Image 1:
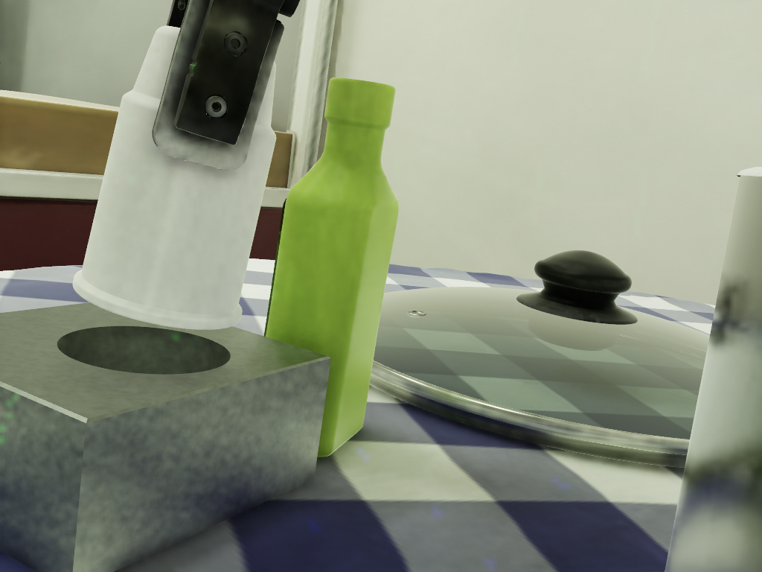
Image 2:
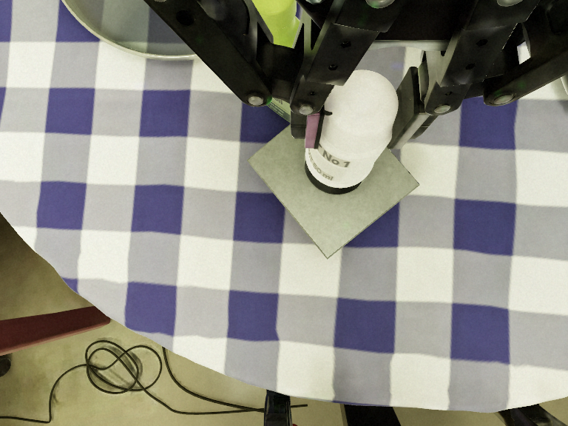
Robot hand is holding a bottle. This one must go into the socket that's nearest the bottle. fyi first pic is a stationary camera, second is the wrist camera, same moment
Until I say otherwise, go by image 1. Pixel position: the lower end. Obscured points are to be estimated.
[158, 300]
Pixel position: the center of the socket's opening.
[146, 348]
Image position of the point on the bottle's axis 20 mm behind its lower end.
[175, 229]
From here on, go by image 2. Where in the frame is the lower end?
[339, 154]
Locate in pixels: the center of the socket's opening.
[337, 161]
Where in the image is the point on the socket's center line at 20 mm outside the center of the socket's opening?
[339, 155]
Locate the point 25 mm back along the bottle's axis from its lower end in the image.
[346, 139]
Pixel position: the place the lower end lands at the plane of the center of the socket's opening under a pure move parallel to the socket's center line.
[337, 158]
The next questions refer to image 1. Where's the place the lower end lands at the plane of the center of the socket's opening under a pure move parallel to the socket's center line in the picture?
[153, 349]
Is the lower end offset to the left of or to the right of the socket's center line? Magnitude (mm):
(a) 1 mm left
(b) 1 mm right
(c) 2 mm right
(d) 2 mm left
c
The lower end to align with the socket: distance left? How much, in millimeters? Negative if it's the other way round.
2
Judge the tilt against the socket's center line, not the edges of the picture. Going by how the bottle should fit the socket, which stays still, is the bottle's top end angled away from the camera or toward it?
The top end is angled 3 degrees toward the camera.
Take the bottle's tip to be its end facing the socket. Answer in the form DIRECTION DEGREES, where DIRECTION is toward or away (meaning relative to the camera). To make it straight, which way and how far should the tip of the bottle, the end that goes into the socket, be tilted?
toward 3
